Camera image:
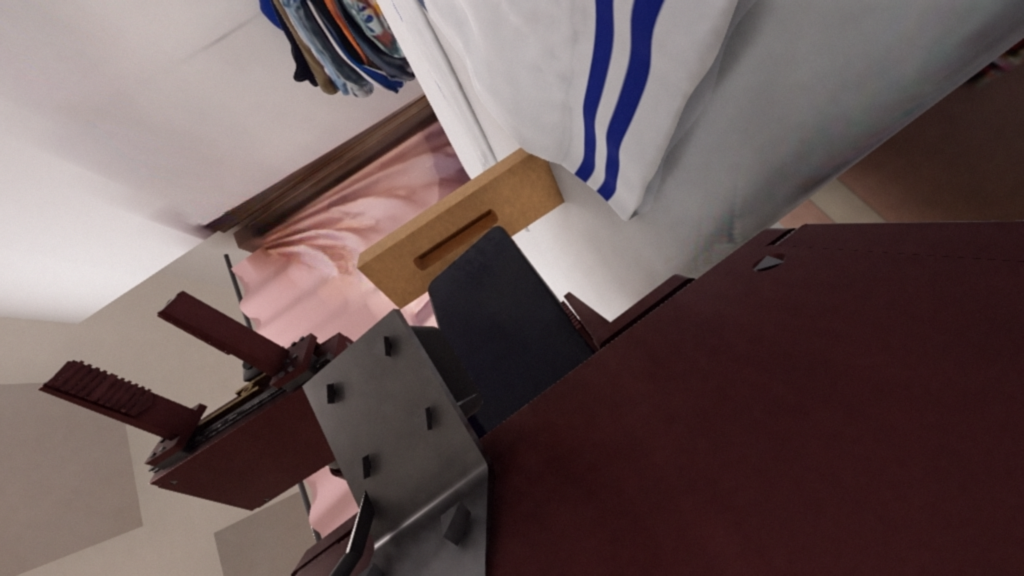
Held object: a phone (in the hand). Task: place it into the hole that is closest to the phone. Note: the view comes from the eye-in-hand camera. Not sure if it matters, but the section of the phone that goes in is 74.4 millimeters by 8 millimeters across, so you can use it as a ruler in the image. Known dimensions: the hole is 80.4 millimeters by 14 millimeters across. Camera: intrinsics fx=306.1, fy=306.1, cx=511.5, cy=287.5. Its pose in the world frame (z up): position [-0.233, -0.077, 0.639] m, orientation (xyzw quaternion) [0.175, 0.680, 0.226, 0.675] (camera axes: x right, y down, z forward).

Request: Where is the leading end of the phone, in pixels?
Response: (463, 256)
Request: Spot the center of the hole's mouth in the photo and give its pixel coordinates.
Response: (456, 240)
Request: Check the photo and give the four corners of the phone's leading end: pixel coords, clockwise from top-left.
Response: (428, 282), (494, 224), (499, 230), (434, 286)
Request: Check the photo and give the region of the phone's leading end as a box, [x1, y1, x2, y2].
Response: [428, 224, 499, 286]
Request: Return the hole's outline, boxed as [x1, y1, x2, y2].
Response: [413, 210, 498, 269]
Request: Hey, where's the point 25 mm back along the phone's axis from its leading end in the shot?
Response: (472, 275)
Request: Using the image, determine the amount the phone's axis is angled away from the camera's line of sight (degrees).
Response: 36°
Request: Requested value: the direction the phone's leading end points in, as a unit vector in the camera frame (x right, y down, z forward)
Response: [-0.37, -0.60, 0.71]
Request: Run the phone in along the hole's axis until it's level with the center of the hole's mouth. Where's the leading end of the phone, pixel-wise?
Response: (456, 240)
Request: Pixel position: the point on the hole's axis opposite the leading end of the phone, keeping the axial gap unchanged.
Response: (463, 256)
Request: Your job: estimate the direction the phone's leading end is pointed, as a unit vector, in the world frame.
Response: [0.76, -0.66, -0.01]
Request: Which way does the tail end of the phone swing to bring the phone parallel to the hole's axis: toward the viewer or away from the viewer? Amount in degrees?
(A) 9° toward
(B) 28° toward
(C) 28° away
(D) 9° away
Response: A
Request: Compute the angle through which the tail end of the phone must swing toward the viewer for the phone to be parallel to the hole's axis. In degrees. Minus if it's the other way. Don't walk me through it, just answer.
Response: 9
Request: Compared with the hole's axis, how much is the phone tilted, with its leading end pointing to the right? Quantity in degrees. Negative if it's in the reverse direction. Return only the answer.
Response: -1
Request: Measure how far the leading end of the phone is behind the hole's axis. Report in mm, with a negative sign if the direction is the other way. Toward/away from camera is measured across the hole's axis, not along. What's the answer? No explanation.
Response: -0.2
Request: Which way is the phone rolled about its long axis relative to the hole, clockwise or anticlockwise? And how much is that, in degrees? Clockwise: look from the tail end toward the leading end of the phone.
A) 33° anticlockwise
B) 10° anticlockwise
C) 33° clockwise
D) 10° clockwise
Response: B
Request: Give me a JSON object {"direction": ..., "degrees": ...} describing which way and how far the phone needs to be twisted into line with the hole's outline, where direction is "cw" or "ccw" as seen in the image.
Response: {"direction": "cw", "degrees": 10}
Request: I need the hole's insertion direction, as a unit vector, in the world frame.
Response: [0.85, -0.53, 0.00]
